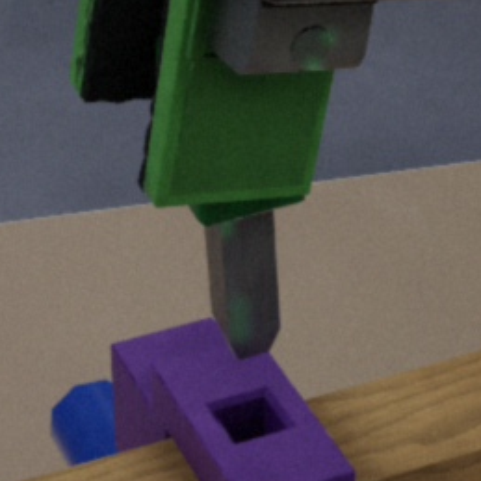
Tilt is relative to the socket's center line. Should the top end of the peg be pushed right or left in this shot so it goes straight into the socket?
Right.
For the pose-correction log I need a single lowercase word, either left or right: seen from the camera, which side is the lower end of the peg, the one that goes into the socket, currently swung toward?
right
